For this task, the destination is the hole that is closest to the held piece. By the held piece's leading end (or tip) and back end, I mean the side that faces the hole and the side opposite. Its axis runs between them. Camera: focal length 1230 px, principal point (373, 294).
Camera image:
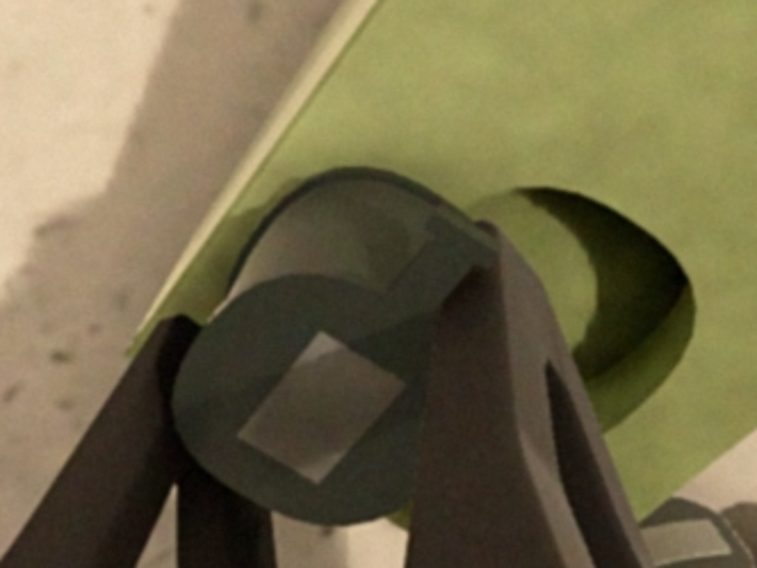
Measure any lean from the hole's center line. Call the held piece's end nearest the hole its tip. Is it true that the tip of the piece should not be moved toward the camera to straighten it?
Yes
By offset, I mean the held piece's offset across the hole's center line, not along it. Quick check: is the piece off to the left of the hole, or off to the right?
It's off to the left.
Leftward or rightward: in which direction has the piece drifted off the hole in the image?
Leftward
